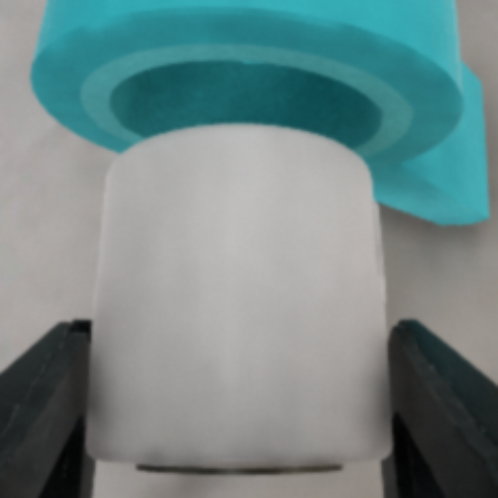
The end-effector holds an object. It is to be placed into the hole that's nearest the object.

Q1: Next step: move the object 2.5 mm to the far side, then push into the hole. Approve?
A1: Not yet. Swing the object's tail end 4 degrees left and 8 degrees to the far side, pivoting on its leading end. Then make that move, and guide it straight in.

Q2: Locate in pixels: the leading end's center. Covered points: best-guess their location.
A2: (238, 183)

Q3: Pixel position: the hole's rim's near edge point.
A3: (249, 60)

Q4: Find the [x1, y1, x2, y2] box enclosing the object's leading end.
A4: [107, 120, 370, 227]

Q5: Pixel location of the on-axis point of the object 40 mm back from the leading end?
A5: (239, 442)

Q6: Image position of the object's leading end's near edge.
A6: (242, 119)

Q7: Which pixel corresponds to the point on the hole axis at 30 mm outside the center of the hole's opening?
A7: (230, 301)

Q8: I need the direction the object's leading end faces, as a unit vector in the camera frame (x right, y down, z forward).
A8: [0.00, -0.85, 0.53]

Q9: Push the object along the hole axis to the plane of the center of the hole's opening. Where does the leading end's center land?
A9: (244, 115)
